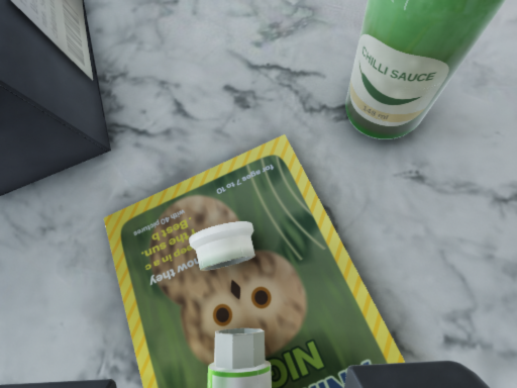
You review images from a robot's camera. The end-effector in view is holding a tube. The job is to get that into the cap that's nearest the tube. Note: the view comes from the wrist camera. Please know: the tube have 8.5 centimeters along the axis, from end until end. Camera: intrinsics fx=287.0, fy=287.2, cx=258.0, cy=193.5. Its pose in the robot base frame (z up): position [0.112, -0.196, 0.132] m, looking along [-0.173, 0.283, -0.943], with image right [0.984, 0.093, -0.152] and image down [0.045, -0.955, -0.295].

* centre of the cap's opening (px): (228, 263)
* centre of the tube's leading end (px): (239, 330)
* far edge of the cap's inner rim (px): (228, 265)
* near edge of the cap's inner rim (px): (227, 260)
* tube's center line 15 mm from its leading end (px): (239, 366)
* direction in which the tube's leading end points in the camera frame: [-0.03, -0.94, 0.33]
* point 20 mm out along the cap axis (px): (237, 303)
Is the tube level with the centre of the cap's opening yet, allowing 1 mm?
no
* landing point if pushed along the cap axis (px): (224, 264)
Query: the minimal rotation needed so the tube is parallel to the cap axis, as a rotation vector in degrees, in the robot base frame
[3, 1, 13]
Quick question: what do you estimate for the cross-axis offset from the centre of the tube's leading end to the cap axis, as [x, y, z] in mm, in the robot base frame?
[1.3, 0.6, -1.9]
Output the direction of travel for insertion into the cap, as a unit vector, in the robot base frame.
[-0.34, 0.94, 0.03]
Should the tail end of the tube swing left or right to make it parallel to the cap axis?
right
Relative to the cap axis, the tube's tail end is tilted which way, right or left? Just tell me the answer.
left
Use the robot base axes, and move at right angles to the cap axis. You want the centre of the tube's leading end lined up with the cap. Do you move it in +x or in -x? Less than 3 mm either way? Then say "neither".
neither
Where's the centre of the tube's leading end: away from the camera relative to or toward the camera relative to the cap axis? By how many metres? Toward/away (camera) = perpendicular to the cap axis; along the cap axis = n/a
Hard to tell from this view: probably between 0.020 m toward and 0.002 m away. I'd look again from closer, or from another side.
